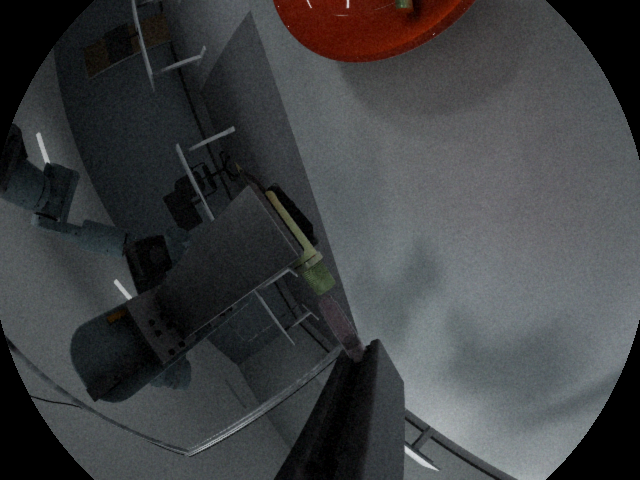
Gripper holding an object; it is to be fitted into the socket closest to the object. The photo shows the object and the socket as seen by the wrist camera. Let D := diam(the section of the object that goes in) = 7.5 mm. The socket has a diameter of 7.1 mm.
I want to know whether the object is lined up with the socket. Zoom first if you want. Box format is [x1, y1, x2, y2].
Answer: [270, 260, 370, 360]
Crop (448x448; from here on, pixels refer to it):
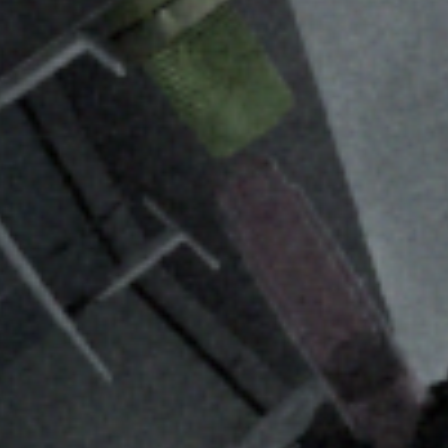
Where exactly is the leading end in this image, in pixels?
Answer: [241, 174]
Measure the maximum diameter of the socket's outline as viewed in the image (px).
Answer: 88 px
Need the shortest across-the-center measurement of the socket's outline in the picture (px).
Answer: 17 px
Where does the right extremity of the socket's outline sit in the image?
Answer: [290, 101]
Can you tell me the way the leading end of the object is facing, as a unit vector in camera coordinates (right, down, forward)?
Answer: [-0.50, -0.86, -0.05]
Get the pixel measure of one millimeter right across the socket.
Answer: 12.2
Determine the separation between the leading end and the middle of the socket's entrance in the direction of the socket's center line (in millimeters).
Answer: 2.6 mm
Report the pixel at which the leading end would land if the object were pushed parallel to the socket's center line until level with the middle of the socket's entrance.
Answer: [223, 149]
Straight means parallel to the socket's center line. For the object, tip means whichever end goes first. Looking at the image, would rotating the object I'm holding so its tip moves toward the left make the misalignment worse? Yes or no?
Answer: No
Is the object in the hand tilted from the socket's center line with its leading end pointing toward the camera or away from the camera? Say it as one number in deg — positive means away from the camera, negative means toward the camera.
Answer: -3
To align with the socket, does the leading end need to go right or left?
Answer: Right
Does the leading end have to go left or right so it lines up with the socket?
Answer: Right
